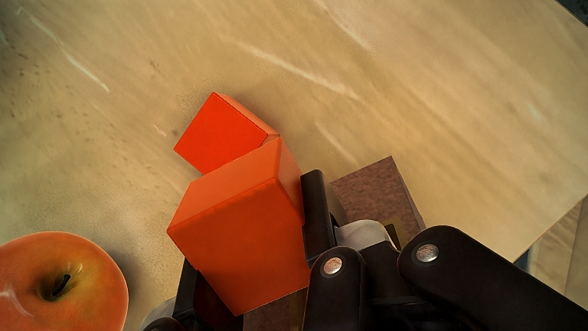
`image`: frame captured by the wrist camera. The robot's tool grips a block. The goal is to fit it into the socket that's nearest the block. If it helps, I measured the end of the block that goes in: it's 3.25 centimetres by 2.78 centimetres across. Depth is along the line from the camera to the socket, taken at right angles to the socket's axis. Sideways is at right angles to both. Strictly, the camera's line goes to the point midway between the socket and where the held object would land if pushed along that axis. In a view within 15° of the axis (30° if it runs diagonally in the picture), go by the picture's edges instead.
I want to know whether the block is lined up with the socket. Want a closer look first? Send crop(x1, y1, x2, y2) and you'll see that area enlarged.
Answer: crop(160, 21, 470, 331)
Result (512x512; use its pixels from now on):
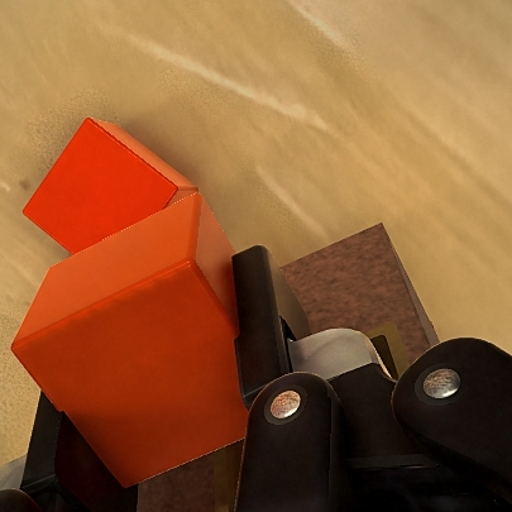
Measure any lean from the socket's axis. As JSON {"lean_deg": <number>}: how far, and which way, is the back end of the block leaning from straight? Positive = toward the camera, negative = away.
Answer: {"lean_deg": -9}
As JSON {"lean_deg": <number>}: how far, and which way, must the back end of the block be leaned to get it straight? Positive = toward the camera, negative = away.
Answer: {"lean_deg": 9}
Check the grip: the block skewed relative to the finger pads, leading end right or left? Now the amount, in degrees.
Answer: Right, 1°
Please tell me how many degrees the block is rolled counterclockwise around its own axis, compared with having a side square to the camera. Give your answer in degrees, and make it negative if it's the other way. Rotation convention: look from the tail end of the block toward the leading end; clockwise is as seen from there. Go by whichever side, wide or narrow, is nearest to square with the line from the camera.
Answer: -22
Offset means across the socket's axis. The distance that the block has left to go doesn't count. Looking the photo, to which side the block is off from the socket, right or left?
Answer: Left
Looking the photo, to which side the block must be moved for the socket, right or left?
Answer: Right
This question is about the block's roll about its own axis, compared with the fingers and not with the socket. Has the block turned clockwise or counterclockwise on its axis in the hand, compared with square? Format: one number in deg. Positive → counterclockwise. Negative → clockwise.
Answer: +1
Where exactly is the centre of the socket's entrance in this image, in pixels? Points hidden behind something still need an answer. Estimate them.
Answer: (311, 424)
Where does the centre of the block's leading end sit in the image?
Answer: (206, 406)
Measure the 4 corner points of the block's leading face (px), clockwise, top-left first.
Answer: (138, 394), (283, 329), (293, 420), (119, 493)
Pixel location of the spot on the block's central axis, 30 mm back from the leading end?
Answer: (118, 275)
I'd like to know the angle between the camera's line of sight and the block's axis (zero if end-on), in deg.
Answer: 59°
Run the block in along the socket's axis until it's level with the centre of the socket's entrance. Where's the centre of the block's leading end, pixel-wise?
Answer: (251, 464)
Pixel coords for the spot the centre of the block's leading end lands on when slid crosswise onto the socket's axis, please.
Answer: (271, 363)
